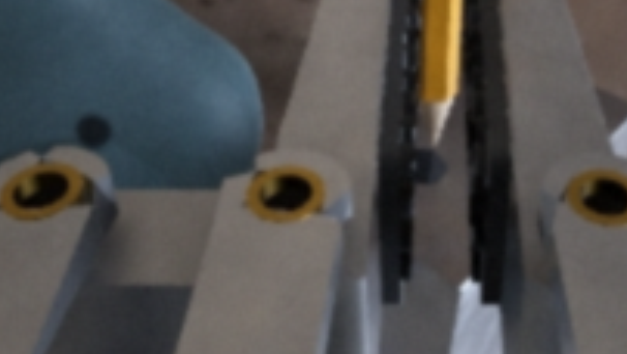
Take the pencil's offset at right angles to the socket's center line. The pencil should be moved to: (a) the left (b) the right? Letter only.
a

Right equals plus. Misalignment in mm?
2.3 mm

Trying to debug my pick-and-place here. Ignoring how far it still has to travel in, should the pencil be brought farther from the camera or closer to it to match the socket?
Closer

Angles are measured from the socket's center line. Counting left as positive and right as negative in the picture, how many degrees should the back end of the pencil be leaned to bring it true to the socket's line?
-5°
